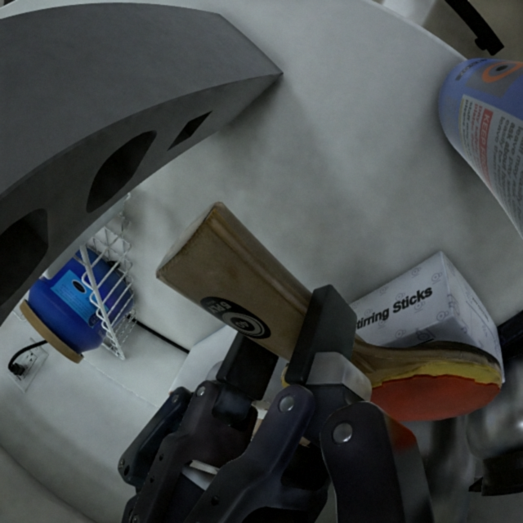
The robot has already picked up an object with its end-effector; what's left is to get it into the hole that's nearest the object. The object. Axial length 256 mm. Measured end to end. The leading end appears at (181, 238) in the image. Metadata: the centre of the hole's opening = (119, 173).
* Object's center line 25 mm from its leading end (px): (238, 285)
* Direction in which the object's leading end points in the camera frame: [-0.68, -0.61, -0.39]
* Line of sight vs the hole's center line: 74°
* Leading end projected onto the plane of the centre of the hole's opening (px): (118, 174)
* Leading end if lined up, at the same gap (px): (182, 236)
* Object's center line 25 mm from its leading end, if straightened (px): (236, 289)

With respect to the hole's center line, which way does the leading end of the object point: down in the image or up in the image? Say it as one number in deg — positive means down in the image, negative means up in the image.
+3

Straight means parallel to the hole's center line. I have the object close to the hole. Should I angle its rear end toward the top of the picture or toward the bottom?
Bottom

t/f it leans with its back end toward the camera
false

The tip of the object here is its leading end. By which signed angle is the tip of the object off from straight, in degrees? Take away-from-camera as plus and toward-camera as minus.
-2°
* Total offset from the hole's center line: 1 mm
